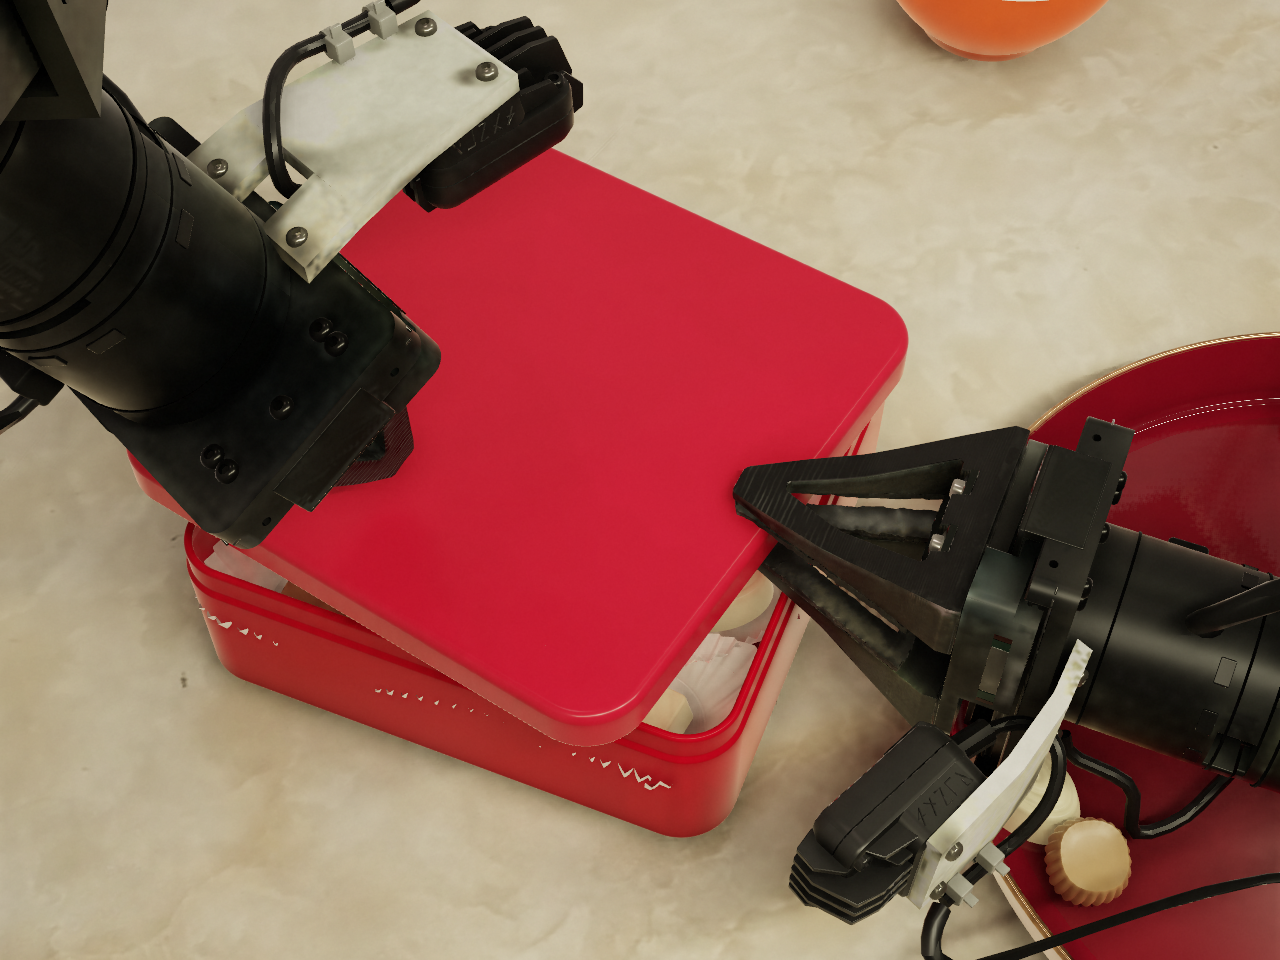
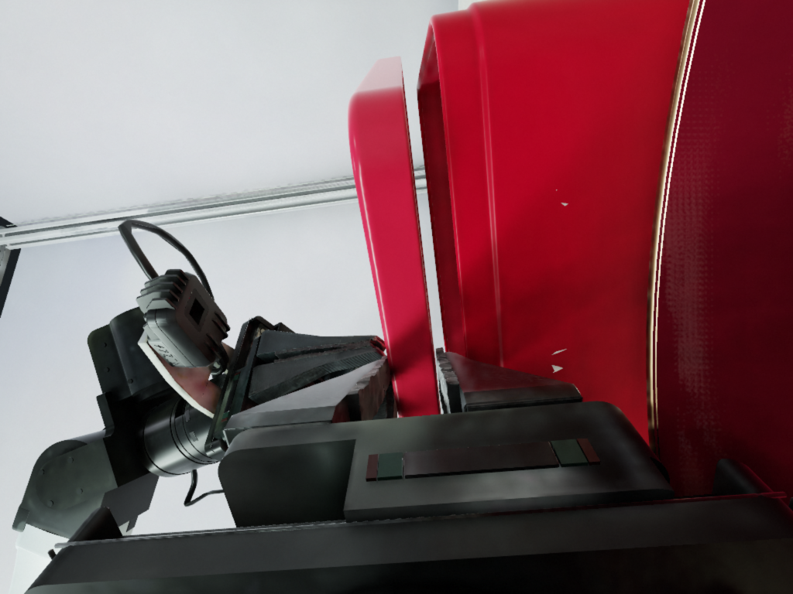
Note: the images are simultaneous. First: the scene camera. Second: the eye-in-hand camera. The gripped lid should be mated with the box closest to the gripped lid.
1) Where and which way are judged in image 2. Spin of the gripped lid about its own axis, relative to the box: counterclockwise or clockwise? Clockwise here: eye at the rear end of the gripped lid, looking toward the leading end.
Clockwise

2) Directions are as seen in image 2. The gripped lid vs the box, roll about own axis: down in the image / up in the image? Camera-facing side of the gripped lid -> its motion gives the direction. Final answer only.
Down

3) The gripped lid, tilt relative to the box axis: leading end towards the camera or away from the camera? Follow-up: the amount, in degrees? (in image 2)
Towards, 0.6 degrees

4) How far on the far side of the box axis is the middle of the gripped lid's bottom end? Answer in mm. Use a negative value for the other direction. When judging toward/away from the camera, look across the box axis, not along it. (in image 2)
8.0

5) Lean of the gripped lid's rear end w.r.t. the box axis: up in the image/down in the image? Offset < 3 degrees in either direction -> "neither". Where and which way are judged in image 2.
neither

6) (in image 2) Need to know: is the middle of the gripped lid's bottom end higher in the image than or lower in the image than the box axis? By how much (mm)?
Higher, 0.6 mm
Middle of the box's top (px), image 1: (554, 429)
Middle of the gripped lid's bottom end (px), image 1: (528, 409)
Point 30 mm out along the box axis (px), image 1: (551, 369)
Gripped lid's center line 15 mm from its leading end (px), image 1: (526, 378)
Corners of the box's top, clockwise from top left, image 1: (423, 174), (905, 315), (722, 758), (160, 558)
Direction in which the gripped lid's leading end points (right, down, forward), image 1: [0.00, 0.61, 0.79]
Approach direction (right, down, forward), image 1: [-0.01, 0.60, 0.80]
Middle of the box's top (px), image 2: (442, 265)
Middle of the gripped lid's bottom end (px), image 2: (424, 266)
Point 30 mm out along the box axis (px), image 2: (382, 273)
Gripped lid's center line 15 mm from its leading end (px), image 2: (395, 270)
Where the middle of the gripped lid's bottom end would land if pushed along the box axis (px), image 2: (441, 264)
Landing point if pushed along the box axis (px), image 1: (529, 426)
